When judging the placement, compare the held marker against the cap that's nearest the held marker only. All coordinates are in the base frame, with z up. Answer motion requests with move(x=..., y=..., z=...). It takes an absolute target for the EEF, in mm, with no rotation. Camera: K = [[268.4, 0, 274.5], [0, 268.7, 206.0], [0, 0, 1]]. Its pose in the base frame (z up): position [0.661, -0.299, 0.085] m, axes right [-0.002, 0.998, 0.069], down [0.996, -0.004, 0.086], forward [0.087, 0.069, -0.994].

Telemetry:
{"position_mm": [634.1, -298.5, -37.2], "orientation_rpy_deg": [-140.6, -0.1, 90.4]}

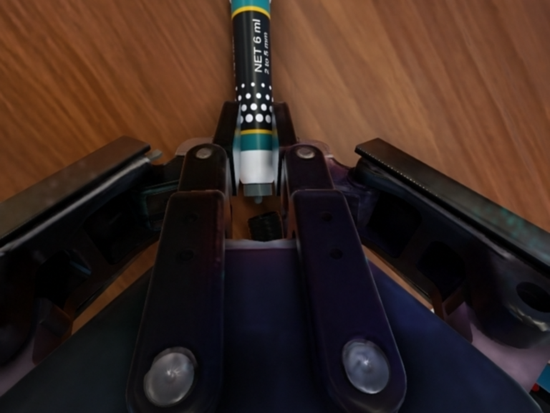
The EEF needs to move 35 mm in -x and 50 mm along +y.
move(x=599.1, y=-248.5, z=-37.2)
